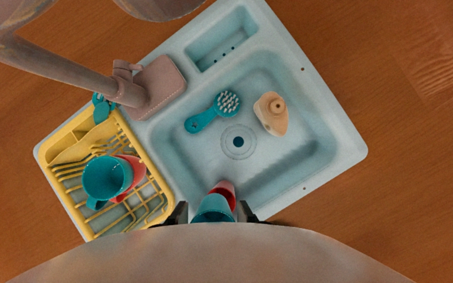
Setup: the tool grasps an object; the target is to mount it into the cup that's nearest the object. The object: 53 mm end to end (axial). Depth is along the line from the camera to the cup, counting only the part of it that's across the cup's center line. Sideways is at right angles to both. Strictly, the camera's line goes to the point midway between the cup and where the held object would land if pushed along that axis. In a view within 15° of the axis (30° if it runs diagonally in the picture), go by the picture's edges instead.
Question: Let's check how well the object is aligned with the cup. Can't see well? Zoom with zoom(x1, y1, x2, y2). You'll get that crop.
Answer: zoom(190, 140, 290, 240)
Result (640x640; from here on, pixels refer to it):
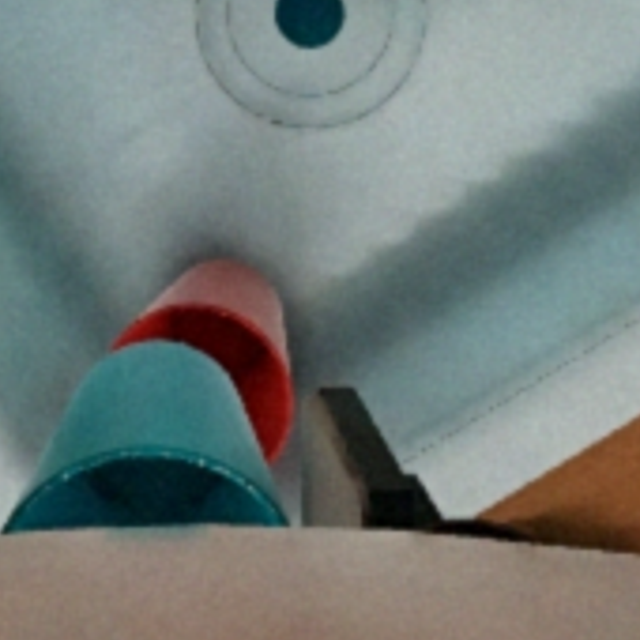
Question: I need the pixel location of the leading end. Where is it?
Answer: (156, 426)
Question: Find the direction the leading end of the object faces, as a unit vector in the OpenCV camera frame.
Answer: [-0.05, -0.04, 1.00]
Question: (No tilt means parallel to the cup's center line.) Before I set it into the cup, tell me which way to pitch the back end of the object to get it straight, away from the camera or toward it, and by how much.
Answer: Away from the camera by 3°
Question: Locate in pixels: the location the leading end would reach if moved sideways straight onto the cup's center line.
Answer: (164, 487)
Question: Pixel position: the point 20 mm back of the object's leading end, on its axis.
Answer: (153, 482)
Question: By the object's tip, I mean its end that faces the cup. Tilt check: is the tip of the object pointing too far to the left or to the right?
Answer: left
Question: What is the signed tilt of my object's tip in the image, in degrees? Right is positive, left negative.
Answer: -8°
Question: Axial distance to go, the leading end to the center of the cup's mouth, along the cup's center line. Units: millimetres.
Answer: 37.9 mm
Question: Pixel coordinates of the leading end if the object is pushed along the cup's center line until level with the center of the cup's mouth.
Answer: (187, 349)
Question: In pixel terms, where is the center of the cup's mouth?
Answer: (194, 400)
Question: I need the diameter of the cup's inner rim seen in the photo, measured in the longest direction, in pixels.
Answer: 186
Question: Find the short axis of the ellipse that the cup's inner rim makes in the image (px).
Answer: 176
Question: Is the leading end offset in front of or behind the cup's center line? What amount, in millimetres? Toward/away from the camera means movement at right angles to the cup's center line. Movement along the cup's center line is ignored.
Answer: 9.7 mm in front
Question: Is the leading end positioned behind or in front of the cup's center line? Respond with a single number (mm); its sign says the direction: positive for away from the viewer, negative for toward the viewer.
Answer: -9.7
